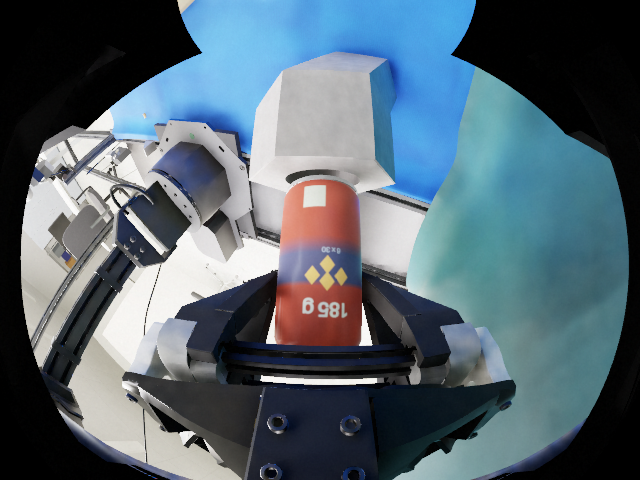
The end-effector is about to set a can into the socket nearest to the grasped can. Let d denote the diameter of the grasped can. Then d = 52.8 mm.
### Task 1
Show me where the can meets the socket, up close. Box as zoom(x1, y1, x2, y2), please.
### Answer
zoom(180, 80, 470, 370)
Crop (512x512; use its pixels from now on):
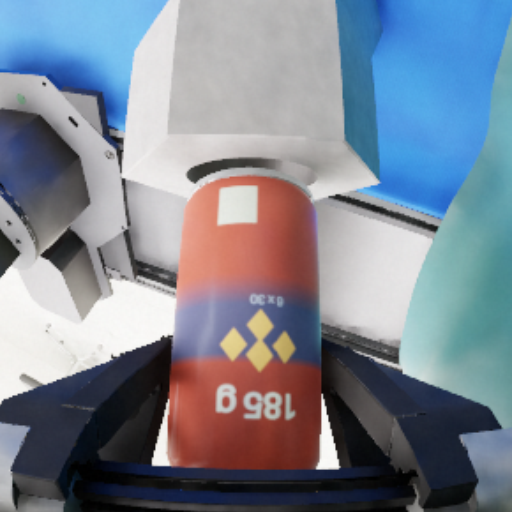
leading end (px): (250, 202)
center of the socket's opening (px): (251, 177)
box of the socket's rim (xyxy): [185, 157, 318, 193]
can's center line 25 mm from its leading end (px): (249, 259)
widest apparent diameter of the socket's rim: 132 px
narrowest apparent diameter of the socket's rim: 36 px
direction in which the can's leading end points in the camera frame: [0.03, -0.94, 0.33]
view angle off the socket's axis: 74.4°
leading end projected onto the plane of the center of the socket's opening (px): (251, 178)
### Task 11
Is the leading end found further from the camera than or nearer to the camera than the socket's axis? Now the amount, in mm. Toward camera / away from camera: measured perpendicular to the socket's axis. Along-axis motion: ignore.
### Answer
Can't tell exactly from this view: probably between 2.0 mm nearer and 10.0 mm further. I'd look again from closer, or from another side.
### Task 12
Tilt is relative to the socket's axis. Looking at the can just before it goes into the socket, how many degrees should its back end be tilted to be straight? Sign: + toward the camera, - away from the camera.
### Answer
-17.8°
